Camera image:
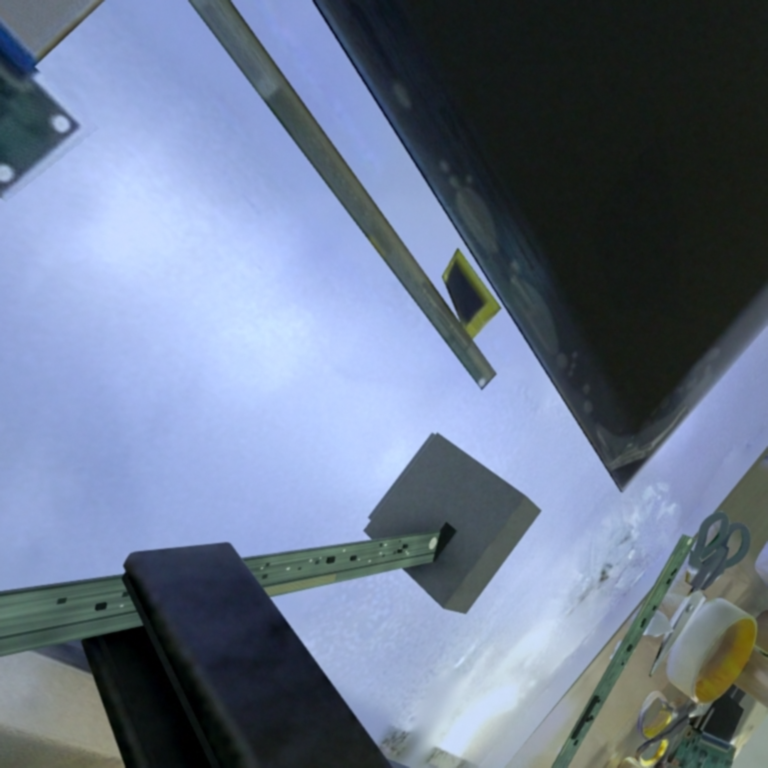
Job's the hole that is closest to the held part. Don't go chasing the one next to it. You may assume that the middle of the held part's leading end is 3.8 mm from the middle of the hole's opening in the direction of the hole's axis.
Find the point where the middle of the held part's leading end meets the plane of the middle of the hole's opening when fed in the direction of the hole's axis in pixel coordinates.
[438, 547]
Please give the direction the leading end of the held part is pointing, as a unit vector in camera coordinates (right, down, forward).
[0.59, 0.13, 0.80]
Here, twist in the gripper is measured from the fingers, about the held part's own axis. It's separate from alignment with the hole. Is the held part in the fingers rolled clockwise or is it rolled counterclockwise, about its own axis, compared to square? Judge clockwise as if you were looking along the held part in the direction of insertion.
counterclockwise
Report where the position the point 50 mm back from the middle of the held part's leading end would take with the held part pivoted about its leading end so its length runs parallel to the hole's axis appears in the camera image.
[375, 518]
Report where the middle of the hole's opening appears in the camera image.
[438, 543]
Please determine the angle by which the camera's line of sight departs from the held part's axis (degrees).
31°
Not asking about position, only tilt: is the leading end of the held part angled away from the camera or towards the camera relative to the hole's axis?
towards
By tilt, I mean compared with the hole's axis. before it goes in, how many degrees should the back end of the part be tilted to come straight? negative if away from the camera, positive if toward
+2°
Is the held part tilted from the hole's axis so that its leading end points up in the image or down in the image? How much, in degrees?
up, 17°
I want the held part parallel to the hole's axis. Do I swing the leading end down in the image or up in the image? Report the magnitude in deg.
down, 17°
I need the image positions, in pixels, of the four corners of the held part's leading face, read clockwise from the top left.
[438, 530], [440, 531], [432, 561], [430, 560]
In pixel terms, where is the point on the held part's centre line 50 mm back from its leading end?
[354, 560]
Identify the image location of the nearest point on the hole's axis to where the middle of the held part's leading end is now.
[434, 541]
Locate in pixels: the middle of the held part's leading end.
[435, 545]
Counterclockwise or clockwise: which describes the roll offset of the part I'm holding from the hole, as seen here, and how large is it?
Counterclockwise, 16°.
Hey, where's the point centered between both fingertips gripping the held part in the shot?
[160, 590]
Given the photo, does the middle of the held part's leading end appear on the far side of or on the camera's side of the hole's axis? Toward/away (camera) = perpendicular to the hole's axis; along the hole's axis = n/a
camera's side
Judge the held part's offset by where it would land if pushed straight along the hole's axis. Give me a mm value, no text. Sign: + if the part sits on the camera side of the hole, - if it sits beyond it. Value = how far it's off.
0.8
